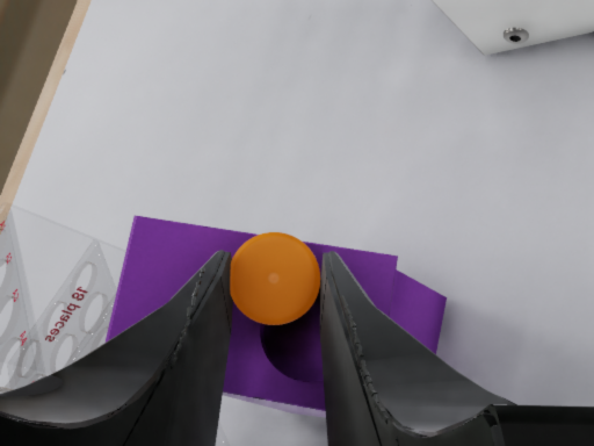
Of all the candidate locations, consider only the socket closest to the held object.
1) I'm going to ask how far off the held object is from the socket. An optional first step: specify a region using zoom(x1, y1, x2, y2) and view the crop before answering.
zoom(180, 120, 460, 400)
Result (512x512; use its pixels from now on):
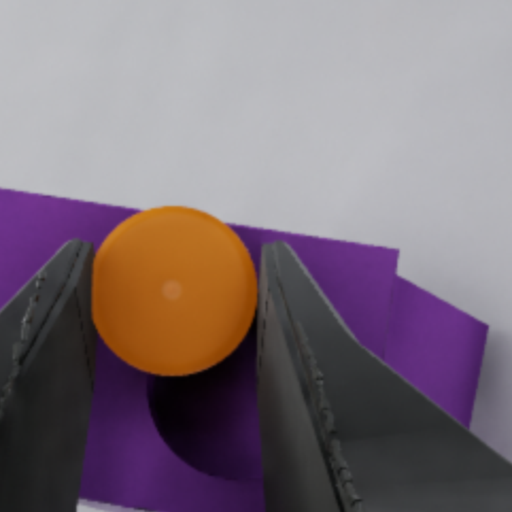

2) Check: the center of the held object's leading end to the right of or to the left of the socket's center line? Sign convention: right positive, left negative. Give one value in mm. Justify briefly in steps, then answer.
Leading end at (176, 292), socket at (237, 385)
Gap along the axis ≈ 2.2 mm
Pushed straight in, it lands at (178, 295)
Its miss has a component of 60.0 px left
Scale that way ≈ 7.62 px/mm
Offset = 60.0 / 7.62 = 7.9 mm
=> -7.9

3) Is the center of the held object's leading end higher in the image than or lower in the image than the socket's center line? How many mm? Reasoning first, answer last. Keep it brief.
Leading end at (176, 292), socket at (237, 385)
Gap along the axis ≈ 2.2 mm
Pushed straight in, it lands at (178, 295)
Its miss has a component of 90.8 px toward the top of the picture
Scale that way ≈ 7.67 px/mm
Offset = 90.8 / 7.67 = 11.8 mm
=> higher, 11.8 mm

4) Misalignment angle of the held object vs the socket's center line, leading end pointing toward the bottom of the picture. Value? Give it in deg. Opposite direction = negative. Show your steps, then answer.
Leading end at (176, 292)
10 mm back along its center line: (172, 289)
If it were straight, that would be at (167, 281)
The difference has a component of 8.2 px toward the bottom of the picture
At about 8.13 px/mm, that's 8.2 / 8.13 = 1.0 mm
Its rear end leans asin(1.0 / 10) = 6° that way, so its leading end points toward the top of the picture
=> -6

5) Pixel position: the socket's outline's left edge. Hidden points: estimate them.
(146, 385)

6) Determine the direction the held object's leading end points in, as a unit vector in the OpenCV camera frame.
[0.02, 0.12, 0.99]

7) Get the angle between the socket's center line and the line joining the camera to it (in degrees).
5°

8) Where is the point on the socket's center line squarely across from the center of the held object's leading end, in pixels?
(236, 384)
